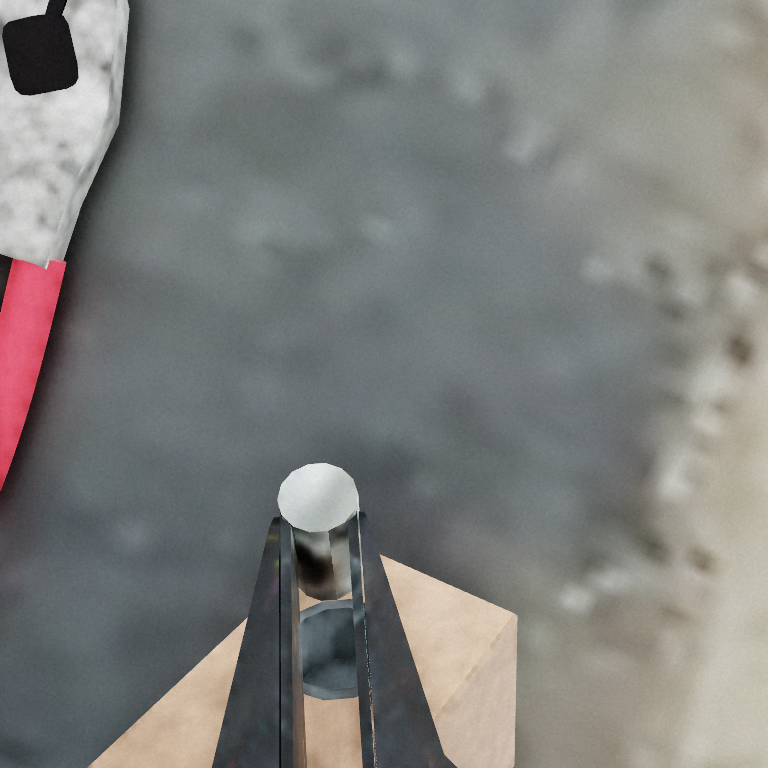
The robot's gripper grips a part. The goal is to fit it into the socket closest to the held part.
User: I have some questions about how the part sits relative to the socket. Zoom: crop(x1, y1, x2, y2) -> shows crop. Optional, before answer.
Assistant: crop(140, 318, 590, 768)
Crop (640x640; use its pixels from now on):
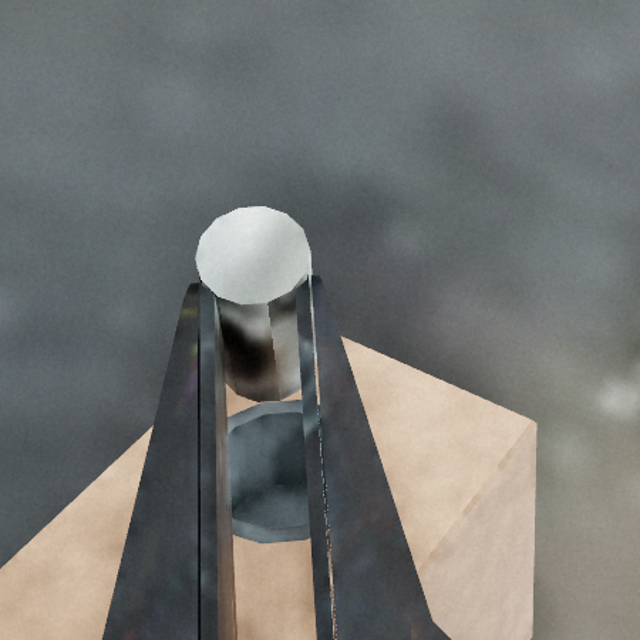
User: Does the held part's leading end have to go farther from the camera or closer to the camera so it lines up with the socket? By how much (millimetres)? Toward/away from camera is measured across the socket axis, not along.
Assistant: farther, 2.2 mm
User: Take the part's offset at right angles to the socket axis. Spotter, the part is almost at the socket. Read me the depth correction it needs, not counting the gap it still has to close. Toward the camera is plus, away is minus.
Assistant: -2.2 mm
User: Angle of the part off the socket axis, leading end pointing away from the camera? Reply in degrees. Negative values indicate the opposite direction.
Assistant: 20
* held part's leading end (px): (267, 356)
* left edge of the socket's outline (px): (206, 478)
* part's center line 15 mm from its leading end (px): (255, 271)
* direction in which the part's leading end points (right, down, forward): [0.02, 0.62, 0.79]
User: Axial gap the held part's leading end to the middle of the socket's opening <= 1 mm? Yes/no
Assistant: no
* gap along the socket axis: 16.9 mm
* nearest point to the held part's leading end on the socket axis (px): (265, 339)
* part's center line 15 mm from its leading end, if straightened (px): (250, 224)
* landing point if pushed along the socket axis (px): (283, 484)
